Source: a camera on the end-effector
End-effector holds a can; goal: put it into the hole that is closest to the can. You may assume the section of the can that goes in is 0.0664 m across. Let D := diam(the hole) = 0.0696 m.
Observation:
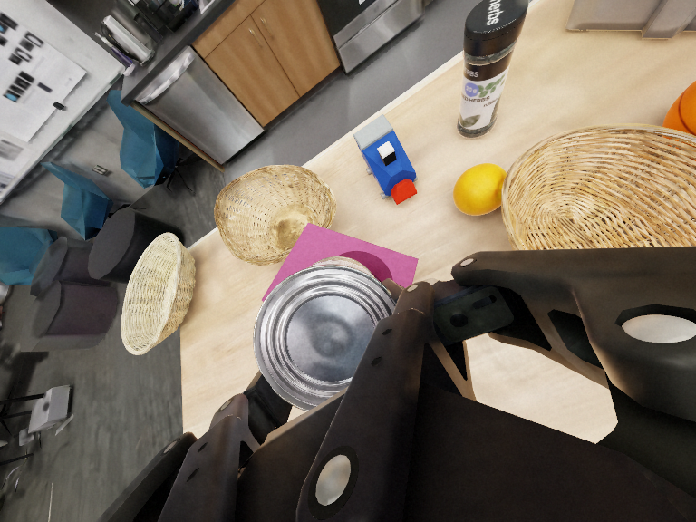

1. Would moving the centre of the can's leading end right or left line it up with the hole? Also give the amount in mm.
Right, 15.8 mm
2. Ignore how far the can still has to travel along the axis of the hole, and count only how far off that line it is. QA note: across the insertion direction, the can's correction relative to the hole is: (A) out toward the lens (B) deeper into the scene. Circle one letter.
B
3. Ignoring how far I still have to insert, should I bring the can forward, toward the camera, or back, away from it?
I should bring it back.
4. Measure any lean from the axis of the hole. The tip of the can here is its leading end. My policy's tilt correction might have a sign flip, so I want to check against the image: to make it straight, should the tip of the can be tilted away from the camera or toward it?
The tip should be tilted toward the camera.
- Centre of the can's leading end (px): [337, 298]
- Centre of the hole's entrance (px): [357, 281]
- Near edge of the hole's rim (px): [354, 317]
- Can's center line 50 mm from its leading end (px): [334, 321]
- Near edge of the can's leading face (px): [333, 339]
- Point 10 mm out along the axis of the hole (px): [358, 277]
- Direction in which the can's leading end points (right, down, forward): [-0.01, -0.07, 1.00]
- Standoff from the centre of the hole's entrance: 29.2 mm
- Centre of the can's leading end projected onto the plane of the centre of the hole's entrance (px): [338, 308]
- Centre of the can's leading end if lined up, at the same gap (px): [360, 267]
